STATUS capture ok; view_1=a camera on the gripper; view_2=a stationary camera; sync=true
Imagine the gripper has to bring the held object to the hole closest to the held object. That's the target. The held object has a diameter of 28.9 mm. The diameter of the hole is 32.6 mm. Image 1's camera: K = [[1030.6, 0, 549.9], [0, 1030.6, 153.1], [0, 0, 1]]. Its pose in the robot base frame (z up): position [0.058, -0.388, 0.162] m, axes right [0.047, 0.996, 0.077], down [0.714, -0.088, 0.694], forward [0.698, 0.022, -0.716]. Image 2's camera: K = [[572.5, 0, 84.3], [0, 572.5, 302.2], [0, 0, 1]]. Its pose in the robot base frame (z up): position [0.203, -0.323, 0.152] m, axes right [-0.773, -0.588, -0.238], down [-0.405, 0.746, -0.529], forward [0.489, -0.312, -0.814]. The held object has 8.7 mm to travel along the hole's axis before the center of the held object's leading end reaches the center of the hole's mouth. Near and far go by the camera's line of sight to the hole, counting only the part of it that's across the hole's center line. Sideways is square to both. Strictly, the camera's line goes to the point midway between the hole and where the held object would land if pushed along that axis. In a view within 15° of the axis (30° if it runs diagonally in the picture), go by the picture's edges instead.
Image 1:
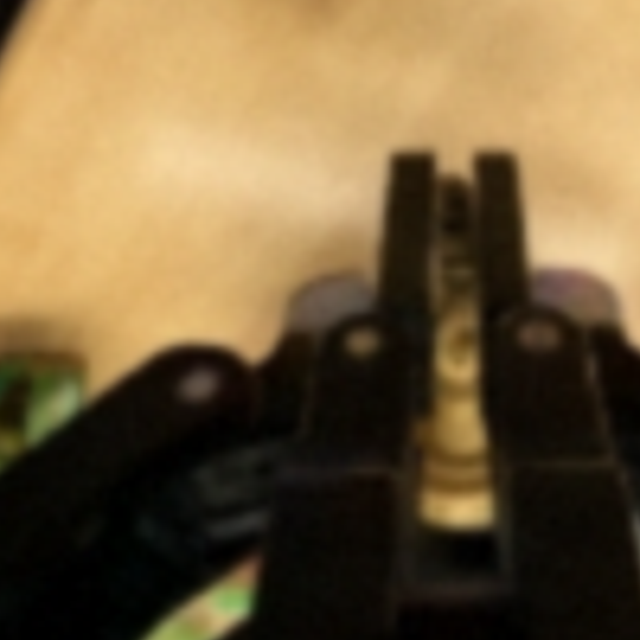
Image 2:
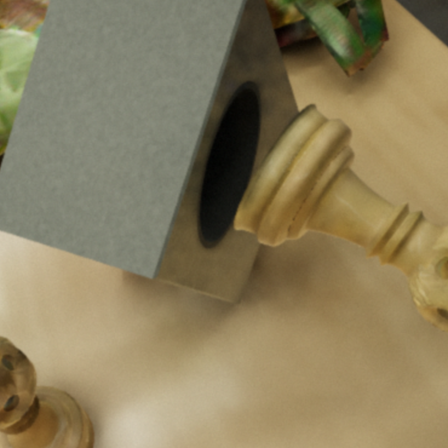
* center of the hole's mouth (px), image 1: (486, 487)
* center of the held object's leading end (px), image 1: (467, 468)
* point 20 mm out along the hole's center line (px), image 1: (462, 437)
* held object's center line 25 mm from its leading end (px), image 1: (462, 375)
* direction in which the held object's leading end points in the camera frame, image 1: [-0.01, 0.84, 0.54]
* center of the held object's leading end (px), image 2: (274, 170)
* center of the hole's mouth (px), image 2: (231, 168)
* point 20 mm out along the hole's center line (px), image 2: (327, 188)
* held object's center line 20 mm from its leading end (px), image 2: (362, 218)
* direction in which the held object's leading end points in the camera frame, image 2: [-0.76, -0.56, 0.34]
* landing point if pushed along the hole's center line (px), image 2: (234, 161)
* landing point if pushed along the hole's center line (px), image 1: (477, 489)
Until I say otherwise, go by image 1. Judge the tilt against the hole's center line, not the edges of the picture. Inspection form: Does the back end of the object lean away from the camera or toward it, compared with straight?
The back end leans 7° away from the camera.
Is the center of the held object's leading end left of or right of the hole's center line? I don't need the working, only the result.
left
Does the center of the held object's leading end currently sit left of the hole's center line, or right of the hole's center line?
left
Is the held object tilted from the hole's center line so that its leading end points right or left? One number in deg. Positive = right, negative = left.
-15
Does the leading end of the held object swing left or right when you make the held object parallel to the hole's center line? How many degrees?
15° right
